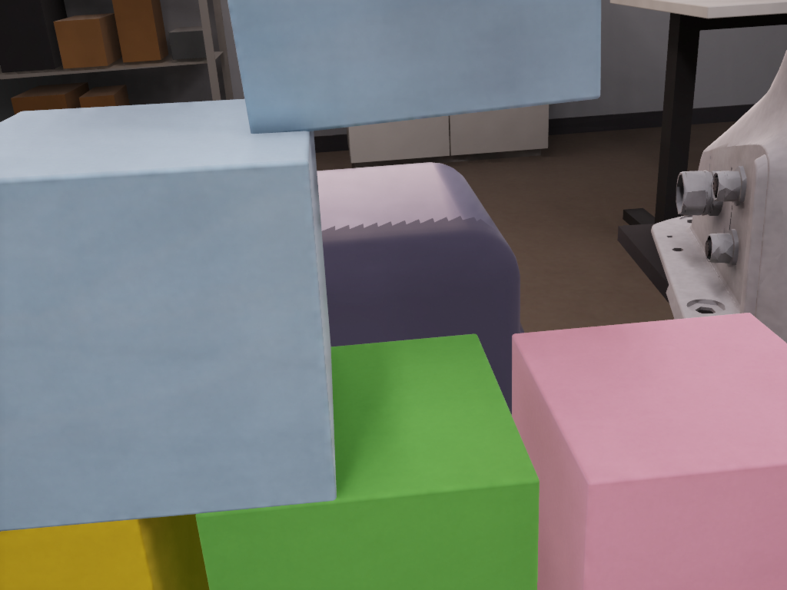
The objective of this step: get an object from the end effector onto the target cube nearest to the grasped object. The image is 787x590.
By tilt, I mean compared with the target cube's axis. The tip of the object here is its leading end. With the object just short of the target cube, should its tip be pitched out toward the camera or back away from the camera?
Out toward the camera
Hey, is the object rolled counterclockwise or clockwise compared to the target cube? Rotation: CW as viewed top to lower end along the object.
Clockwise
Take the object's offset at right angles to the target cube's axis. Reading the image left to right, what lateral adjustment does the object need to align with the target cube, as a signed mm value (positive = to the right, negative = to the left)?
-2 mm
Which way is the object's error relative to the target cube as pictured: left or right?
Right
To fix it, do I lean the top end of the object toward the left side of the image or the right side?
Right side
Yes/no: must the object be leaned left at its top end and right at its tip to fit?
no
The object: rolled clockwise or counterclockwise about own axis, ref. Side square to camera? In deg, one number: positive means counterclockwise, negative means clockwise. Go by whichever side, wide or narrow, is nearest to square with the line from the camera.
+3.8
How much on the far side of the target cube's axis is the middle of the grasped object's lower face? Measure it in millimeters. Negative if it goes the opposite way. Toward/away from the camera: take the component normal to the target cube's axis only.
+24
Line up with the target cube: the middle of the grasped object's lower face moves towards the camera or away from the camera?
Towards
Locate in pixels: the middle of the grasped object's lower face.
x=412, y=88
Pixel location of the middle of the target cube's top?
x=420, y=401
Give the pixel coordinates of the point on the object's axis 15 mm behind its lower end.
x=406, y=21
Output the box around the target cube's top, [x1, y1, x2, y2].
[332, 331, 542, 501]
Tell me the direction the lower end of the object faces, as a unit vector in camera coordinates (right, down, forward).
[0.10, 0.90, 0.42]
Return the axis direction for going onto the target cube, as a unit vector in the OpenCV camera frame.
[0.06, 0.92, 0.39]
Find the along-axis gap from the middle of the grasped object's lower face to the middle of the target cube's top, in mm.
71 mm
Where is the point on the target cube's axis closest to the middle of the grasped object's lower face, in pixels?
x=405, y=106
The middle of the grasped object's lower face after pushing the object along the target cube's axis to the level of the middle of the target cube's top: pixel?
x=424, y=355
